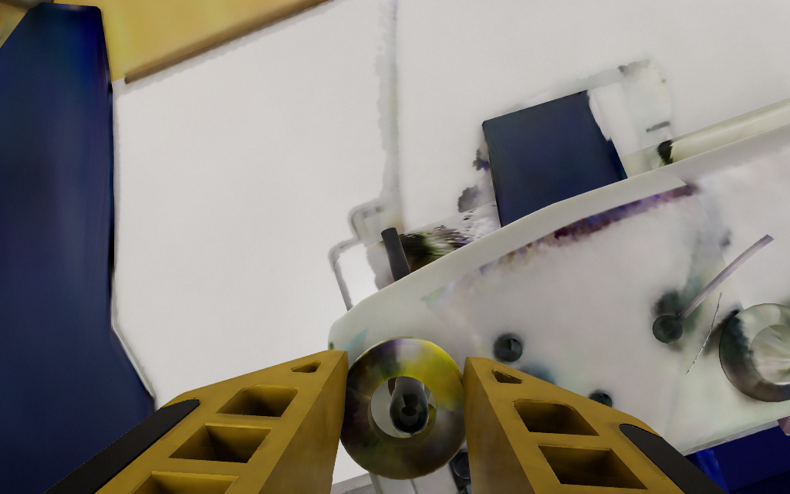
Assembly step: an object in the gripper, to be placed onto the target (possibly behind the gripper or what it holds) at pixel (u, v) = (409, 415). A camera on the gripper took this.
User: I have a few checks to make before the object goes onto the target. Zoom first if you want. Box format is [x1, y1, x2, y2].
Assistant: [290, 264, 520, 494]
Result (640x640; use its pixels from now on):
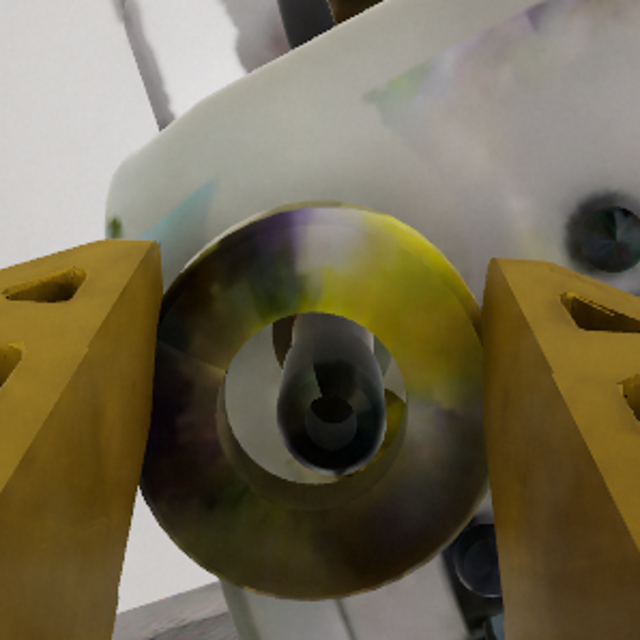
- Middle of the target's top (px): [332, 422]
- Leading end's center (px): [310, 386]
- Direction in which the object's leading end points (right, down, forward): [0.05, 0.05, 1.00]
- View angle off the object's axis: 21 deg
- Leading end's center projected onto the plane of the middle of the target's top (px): [311, 377]
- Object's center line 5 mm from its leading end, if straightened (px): [309, 408]
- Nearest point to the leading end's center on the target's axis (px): [332, 432]
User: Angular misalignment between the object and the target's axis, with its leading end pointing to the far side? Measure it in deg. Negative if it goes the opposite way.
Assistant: 1
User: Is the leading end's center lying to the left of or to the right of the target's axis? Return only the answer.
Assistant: Left
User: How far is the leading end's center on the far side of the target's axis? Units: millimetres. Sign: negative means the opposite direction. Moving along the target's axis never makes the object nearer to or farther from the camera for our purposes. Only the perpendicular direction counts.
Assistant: -4.3
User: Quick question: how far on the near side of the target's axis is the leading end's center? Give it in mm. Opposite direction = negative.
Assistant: 4.3
